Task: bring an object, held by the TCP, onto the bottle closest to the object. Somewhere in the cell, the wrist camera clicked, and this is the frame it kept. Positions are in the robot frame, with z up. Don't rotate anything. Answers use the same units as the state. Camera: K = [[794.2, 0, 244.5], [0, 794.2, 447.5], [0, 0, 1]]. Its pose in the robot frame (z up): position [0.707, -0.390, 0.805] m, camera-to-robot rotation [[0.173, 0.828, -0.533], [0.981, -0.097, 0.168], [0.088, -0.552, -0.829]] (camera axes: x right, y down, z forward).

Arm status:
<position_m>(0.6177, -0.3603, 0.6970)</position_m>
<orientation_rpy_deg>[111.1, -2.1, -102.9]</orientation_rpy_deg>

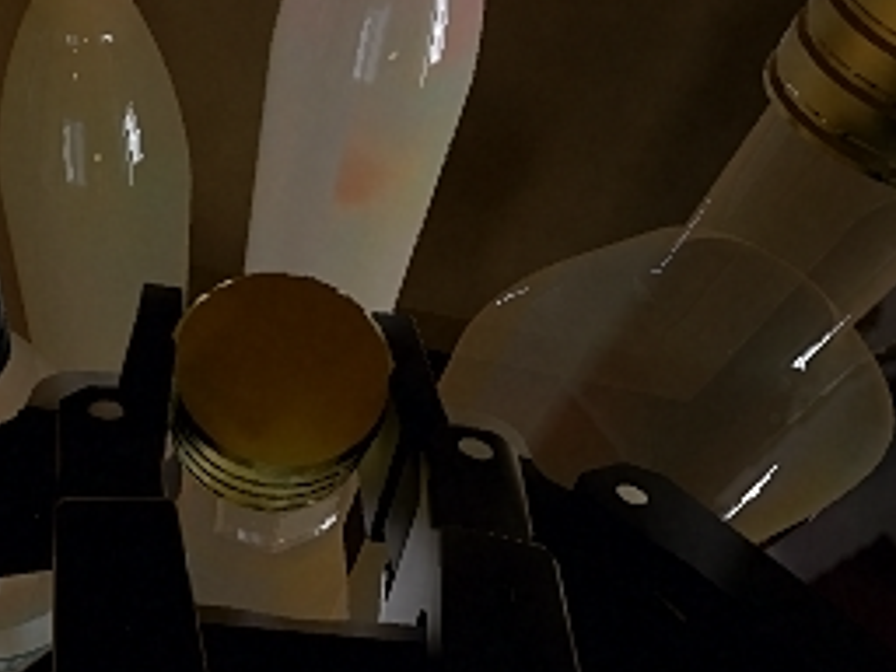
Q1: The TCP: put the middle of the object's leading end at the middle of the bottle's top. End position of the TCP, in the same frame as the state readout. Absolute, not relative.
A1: (0.6189, -0.3584, 0.6905)
